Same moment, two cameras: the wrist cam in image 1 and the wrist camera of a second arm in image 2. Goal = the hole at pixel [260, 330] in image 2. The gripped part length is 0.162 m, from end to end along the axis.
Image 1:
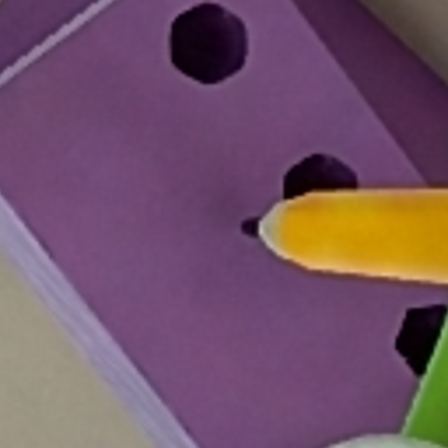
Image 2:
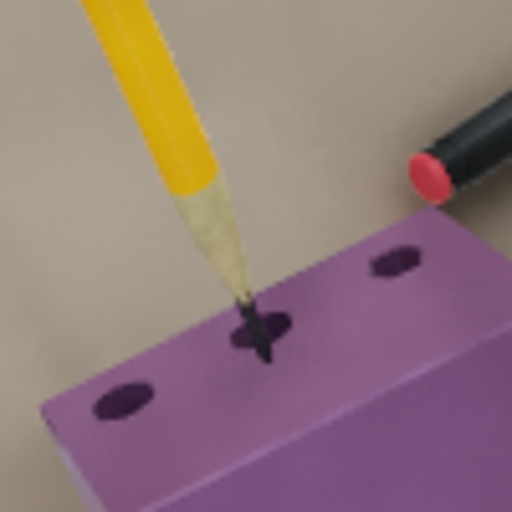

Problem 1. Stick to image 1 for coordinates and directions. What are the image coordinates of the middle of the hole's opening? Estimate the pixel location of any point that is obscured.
(321, 193)
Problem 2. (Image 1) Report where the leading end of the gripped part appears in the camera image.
(246, 227)
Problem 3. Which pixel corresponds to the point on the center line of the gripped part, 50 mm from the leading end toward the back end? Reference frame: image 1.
(391, 233)
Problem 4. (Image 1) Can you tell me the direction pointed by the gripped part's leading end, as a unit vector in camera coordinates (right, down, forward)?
[-0.30, 0.02, 0.95]
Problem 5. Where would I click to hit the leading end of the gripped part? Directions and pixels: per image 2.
(269, 362)
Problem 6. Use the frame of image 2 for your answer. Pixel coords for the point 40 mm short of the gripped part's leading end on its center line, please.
(148, 78)
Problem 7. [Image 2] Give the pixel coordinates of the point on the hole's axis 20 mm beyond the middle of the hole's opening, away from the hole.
(203, 197)
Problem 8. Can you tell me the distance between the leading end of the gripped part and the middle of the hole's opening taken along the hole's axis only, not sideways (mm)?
0.1 mm
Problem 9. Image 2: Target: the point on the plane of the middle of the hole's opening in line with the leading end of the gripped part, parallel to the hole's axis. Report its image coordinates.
(269, 362)
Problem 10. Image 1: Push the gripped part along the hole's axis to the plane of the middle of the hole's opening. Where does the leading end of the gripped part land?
(246, 227)
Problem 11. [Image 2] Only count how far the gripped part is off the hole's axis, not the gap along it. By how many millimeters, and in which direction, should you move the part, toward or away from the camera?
9.1 mm away from the camera
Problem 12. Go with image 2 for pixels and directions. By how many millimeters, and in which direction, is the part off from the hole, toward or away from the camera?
9.1 mm toward the camera
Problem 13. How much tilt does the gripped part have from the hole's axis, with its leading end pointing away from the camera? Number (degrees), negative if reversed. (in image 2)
-1
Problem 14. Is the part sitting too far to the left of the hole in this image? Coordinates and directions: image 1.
Yes
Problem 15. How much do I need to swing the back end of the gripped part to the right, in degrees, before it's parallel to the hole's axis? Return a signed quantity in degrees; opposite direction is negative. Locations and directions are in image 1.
-1
